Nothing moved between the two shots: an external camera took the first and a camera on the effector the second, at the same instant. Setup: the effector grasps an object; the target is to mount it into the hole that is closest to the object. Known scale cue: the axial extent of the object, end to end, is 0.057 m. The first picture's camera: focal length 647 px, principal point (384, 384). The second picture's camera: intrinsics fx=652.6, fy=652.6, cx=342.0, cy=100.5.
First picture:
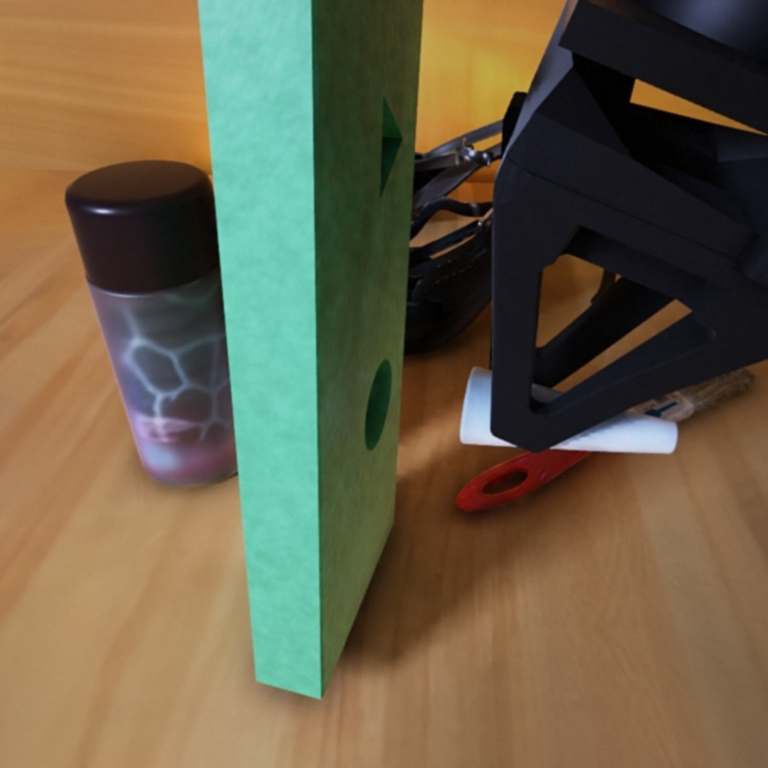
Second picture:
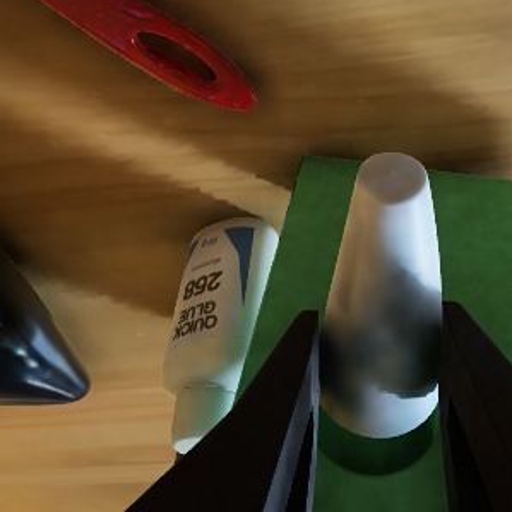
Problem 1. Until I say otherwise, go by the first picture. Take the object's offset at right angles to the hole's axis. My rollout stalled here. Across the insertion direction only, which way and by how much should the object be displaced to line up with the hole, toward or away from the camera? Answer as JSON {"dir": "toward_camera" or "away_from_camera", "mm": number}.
{"dir": "away_from_camera", "mm": 3.4}
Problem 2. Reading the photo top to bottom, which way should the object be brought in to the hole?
Toward the bottom
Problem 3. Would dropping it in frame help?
Yes
